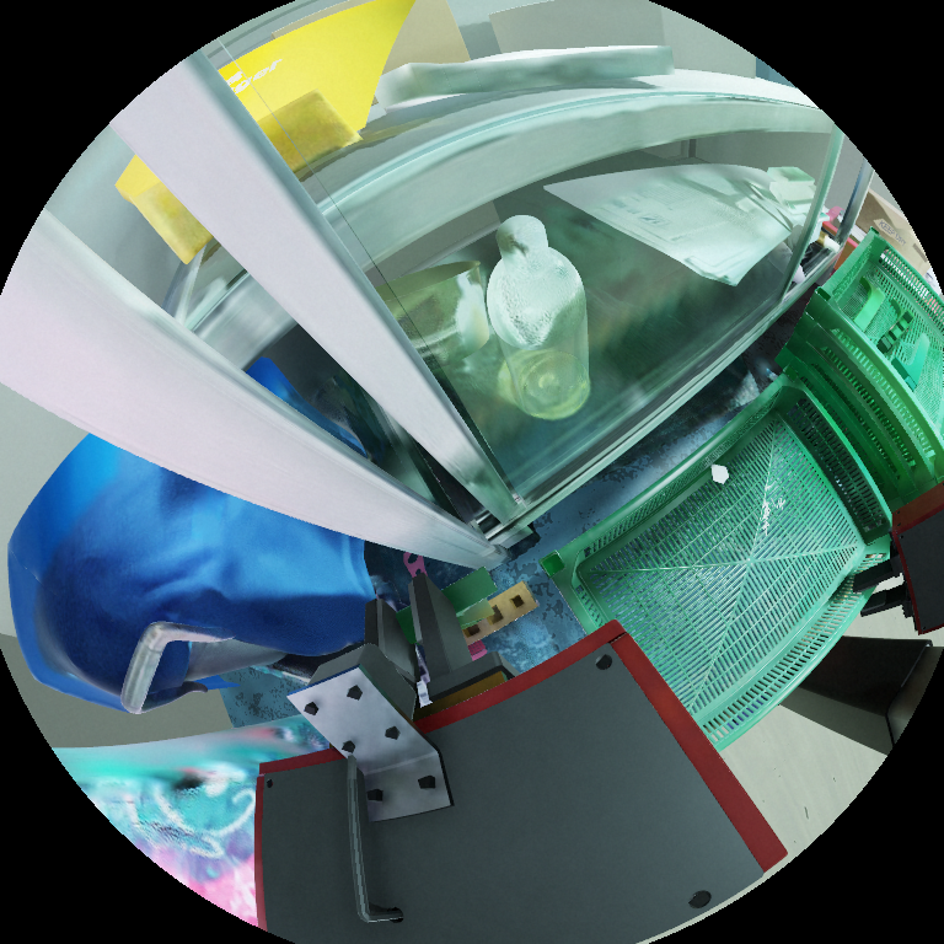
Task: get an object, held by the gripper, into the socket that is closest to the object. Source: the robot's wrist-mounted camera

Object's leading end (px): [483, 609]
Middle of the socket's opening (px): [493, 615]
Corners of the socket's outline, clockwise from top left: [482, 612], [496, 604], [504, 618], [490, 625]
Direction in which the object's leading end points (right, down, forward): [0.20, 0.34, 0.92]

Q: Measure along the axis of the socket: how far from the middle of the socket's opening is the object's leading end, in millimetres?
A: Can't tell exactly when looking along the axis: probably 0 to 28 mm. A look from the side would settle it.
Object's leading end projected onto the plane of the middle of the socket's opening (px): [488, 608]

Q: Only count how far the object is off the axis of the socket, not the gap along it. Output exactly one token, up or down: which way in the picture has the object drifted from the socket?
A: up

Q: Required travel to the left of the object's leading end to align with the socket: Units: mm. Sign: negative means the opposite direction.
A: -5

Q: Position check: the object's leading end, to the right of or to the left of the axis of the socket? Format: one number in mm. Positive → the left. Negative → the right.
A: +5

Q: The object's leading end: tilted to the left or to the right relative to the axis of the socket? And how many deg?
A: Left, 5°

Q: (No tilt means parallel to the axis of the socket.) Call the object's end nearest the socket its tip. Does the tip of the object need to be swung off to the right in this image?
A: Yes.
